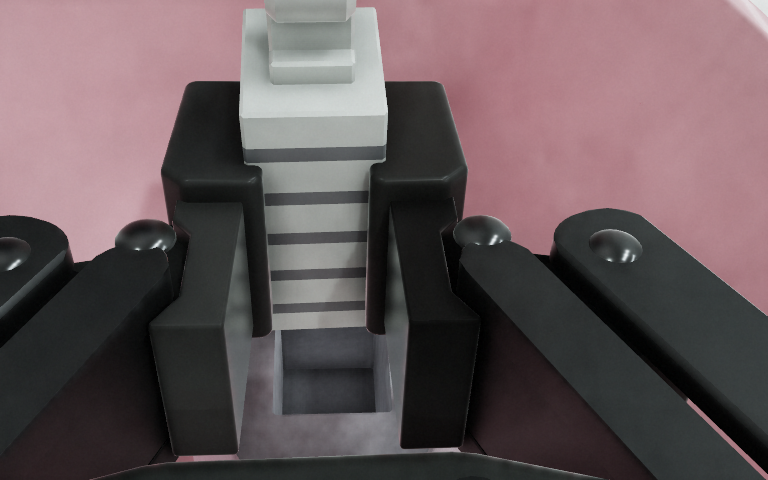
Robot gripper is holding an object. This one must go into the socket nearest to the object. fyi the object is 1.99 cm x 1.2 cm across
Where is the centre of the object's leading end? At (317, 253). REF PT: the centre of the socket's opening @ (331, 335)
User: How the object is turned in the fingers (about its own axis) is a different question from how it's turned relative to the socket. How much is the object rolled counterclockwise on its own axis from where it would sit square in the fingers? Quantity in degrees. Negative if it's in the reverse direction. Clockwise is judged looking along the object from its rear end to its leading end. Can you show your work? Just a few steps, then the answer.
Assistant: Across its leading end, its midline runs from (263, 255) to (370, 251)
Square in the fingers, that would run from (263, 254) to (370, 252)
So it's rolled about 1° counterclockwise
=> 1
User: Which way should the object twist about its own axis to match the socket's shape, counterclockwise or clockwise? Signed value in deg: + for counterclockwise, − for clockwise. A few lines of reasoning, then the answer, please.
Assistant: Across its leading end, its midline runs from (263, 255) to (370, 251)
Matched to the socket, that would run from (263, 254) to (370, 252)
So it's rolled about 1° counterclockwise
=> -1
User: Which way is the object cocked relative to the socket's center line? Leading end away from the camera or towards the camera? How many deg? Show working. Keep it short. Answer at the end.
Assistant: Leading end at (317, 253)
30 mm back along its center line: (311, 37)
If it were straight, that would be at (316, 22)
The difference has a component of 14.3 px towards the camera
At about 6.85 px/mm, that's 14.3 / 6.85 = 2.1 mm
Its rear end leans asin(2.1 / 30) = 4° that way, so its leading end points away from the camera
=> away, 4 deg
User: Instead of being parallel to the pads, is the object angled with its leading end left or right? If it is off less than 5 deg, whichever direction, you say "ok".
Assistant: ok
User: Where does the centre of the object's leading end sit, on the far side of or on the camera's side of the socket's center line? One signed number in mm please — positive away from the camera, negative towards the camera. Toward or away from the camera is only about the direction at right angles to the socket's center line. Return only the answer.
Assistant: 2.2
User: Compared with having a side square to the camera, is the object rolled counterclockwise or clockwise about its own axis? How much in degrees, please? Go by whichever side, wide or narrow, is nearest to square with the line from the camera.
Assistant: counterclockwise, 1 deg
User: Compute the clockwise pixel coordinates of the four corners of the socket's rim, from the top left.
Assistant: (277, 268), (381, 267), (392, 412), (272, 414)
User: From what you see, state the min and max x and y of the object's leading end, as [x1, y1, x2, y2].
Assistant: [262, 185, 377, 332]
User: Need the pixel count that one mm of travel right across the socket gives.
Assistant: 8.3
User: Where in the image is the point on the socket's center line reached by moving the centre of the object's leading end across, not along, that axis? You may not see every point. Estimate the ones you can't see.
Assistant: (332, 269)
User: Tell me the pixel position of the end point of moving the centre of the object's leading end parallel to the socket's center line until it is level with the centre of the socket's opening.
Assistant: (317, 320)
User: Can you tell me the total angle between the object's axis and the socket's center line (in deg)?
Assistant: 4 deg
